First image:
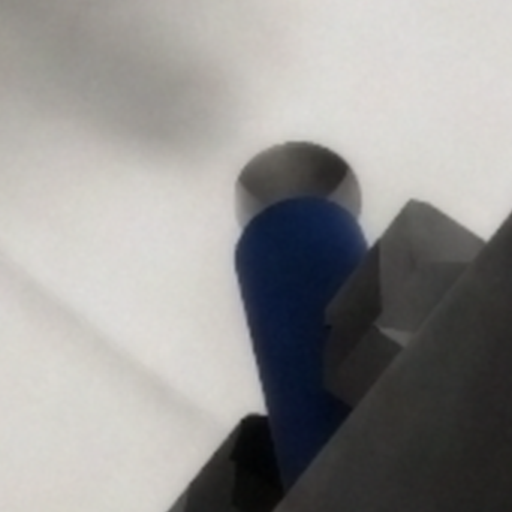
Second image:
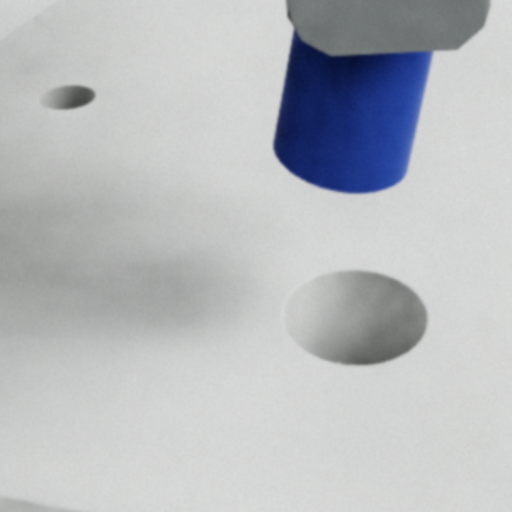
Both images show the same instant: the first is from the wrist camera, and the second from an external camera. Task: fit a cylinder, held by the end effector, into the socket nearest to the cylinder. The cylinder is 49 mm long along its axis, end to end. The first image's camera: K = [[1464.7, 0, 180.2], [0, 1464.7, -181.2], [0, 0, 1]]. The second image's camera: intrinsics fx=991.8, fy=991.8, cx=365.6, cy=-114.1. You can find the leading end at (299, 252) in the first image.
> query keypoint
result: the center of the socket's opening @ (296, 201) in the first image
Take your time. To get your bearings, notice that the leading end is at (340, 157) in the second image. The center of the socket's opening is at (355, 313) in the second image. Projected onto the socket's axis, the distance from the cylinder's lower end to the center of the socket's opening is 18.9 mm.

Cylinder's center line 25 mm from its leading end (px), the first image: (342, 396)
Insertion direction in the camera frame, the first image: [0.02, -0.24, 0.97]
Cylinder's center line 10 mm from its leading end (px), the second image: (355, 79)
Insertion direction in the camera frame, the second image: [-0.04, 0.97, 0.24]
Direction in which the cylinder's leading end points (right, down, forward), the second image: [-0.18, 0.95, 0.24]
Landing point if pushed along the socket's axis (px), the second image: (334, 299)
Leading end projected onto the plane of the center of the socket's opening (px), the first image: (290, 177)
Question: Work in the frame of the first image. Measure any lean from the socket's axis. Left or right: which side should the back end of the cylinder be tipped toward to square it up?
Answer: Left
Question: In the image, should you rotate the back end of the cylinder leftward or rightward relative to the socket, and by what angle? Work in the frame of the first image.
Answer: Leftward, 6.0°
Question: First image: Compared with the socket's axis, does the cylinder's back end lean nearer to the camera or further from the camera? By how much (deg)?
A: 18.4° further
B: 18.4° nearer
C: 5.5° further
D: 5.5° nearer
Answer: C
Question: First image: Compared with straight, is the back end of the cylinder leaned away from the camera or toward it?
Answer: Away from the camera
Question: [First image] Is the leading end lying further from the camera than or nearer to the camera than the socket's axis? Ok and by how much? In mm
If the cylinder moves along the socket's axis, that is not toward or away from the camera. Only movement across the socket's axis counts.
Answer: Nearer, 4 mm
